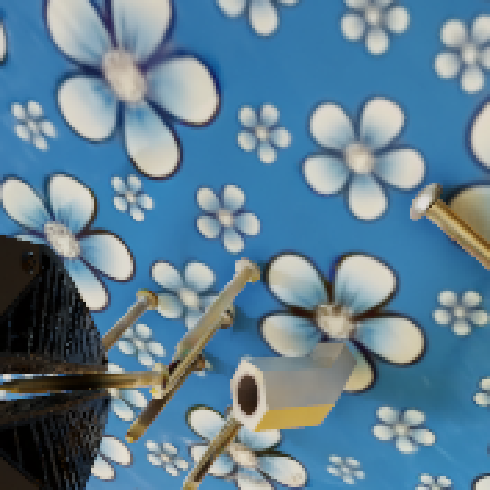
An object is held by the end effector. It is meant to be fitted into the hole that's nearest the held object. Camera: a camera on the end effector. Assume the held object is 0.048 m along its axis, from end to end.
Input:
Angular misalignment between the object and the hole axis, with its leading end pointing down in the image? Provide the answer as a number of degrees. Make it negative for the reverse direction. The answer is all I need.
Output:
-1
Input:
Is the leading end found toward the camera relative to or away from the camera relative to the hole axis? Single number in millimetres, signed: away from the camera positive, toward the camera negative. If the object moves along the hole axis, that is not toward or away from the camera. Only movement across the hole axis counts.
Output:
1.6
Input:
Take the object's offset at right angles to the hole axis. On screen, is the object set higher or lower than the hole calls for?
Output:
higher
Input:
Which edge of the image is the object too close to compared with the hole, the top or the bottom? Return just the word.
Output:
top
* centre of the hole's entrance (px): (247, 395)
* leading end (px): (166, 377)
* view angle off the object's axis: 69 deg
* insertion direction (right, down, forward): [0.79, -0.04, 0.62]
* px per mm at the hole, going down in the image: 3.1
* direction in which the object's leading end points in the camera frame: [0.83, -0.05, 0.56]
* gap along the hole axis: 27.0 mm
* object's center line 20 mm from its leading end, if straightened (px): (101, 380)
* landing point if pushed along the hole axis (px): (244, 373)
